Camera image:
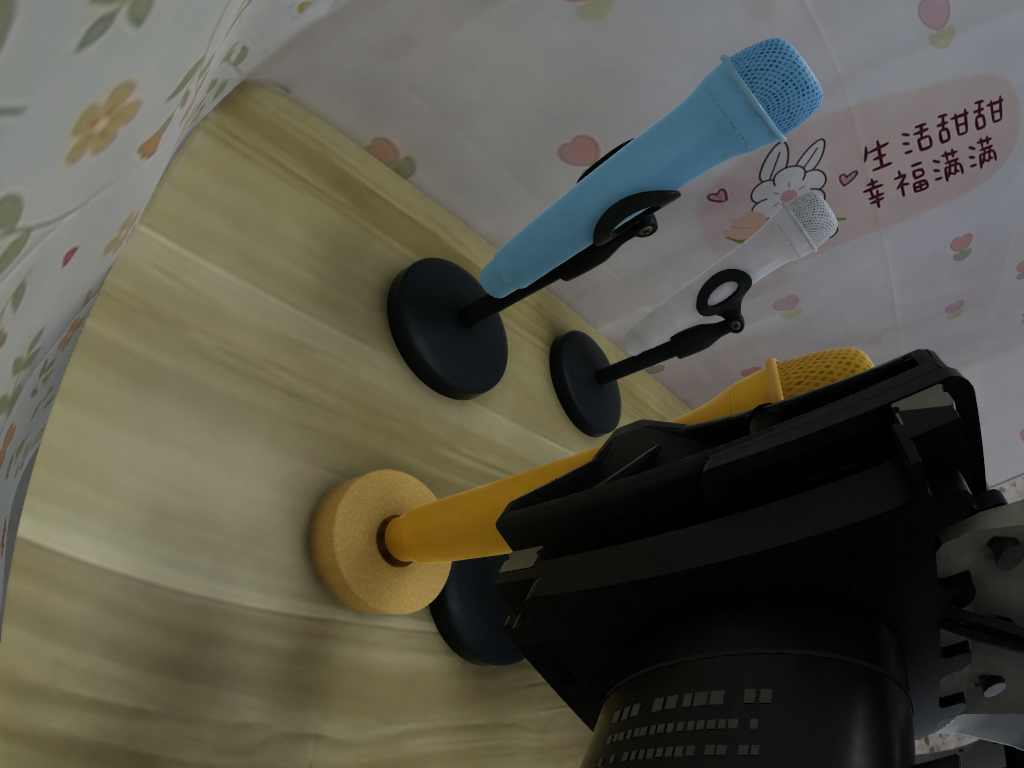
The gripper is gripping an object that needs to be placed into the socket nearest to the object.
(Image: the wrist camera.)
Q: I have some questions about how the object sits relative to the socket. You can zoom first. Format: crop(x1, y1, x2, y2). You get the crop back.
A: crop(300, 410, 510, 620)
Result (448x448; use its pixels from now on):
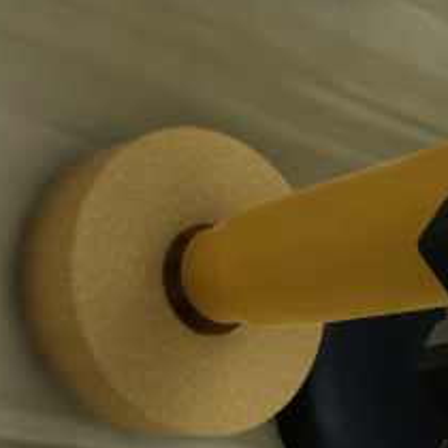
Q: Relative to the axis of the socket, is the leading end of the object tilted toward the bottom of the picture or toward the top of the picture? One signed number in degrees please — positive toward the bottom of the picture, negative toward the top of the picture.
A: +0.8
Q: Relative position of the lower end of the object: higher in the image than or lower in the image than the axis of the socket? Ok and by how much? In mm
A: Higher, 0.5 mm
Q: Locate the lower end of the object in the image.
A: (218, 275)
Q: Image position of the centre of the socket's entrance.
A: (209, 279)
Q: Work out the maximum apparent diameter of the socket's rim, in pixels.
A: 113 px
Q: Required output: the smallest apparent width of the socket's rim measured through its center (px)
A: 90 px
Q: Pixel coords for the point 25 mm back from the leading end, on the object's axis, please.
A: (282, 262)
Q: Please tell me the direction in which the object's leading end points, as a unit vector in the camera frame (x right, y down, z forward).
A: [-0.75, 0.34, 0.57]
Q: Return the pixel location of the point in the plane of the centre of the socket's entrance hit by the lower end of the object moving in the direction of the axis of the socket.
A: (214, 276)
